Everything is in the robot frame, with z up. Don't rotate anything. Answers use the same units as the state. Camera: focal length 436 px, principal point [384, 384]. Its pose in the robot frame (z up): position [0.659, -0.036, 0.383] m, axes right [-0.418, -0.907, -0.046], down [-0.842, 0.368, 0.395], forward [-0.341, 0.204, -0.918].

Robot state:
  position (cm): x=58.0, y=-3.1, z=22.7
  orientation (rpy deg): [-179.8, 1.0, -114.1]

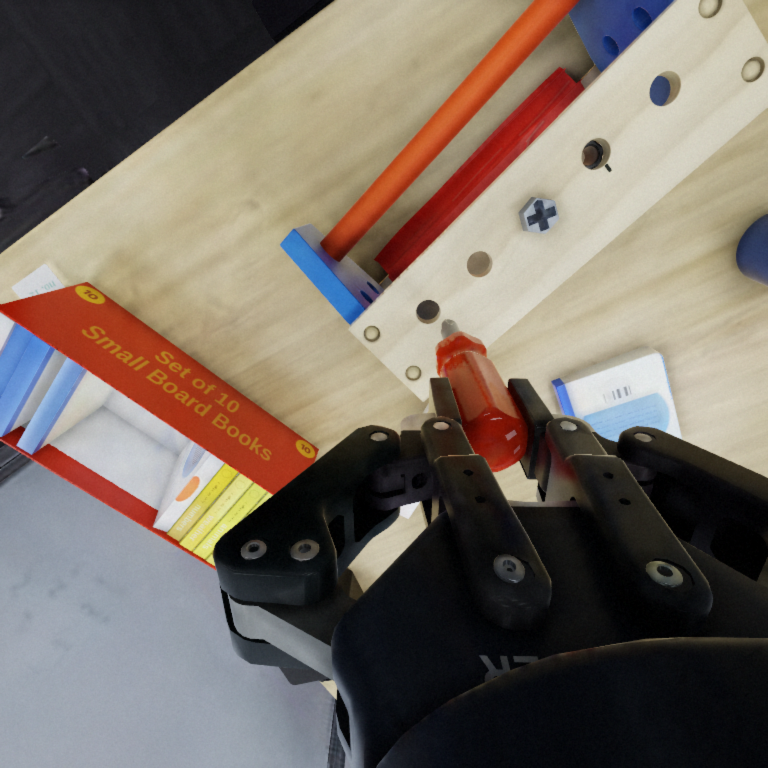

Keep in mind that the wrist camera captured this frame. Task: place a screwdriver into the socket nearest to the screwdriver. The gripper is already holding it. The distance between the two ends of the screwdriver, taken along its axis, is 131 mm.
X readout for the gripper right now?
58.0 cm
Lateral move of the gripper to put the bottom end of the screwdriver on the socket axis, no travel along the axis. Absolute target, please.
x=58.8, y=-2.3, z=22.7
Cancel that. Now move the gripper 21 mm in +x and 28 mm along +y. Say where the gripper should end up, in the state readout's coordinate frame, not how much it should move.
x=60.1, y=-0.3, z=22.7
